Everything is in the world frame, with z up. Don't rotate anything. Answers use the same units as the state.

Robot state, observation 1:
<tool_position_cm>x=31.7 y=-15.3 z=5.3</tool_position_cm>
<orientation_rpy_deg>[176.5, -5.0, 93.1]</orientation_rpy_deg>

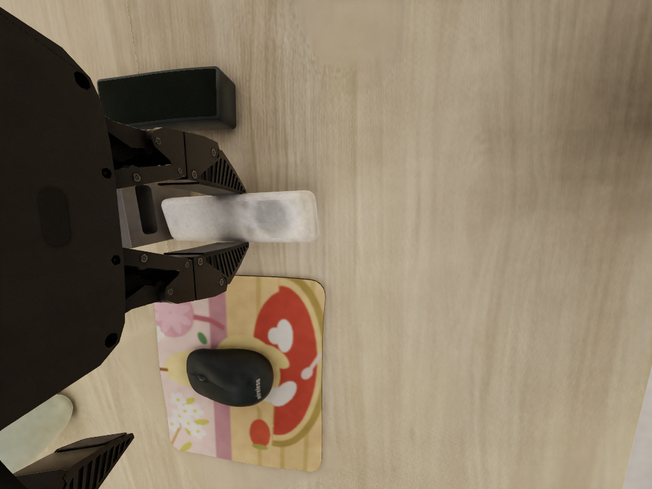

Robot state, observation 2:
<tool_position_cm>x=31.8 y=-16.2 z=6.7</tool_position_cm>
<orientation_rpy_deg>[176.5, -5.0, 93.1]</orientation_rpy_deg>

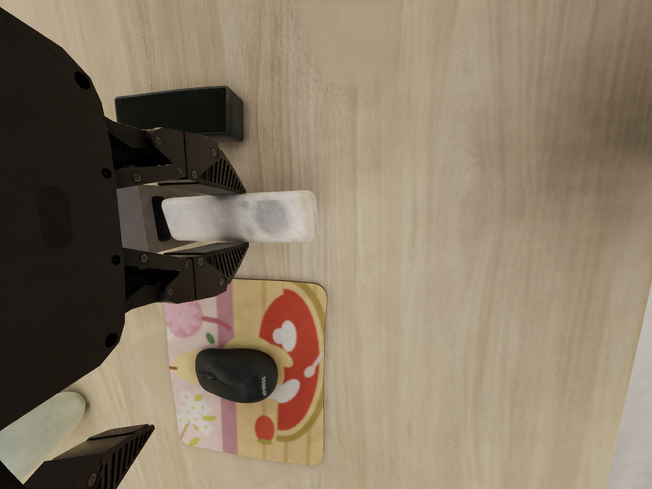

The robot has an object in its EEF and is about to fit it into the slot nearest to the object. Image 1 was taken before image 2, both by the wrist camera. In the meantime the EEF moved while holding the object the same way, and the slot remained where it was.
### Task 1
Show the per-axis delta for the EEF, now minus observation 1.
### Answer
x=0.1 y=-0.9 z=1.4

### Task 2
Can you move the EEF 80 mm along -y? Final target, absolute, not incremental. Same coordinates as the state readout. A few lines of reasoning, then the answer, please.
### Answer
Now at x=31.8 y=-16.2 z=6.7
Move by x=0.0 y=-8.0 z=0.0
x: 31.8 + 0.0 = 31.8
y: -16.2 - 8.0 = -24.2
z: 6.7 + 0.0 = 6.7
Answer: x=31.8 y=-24.2 z=6.7
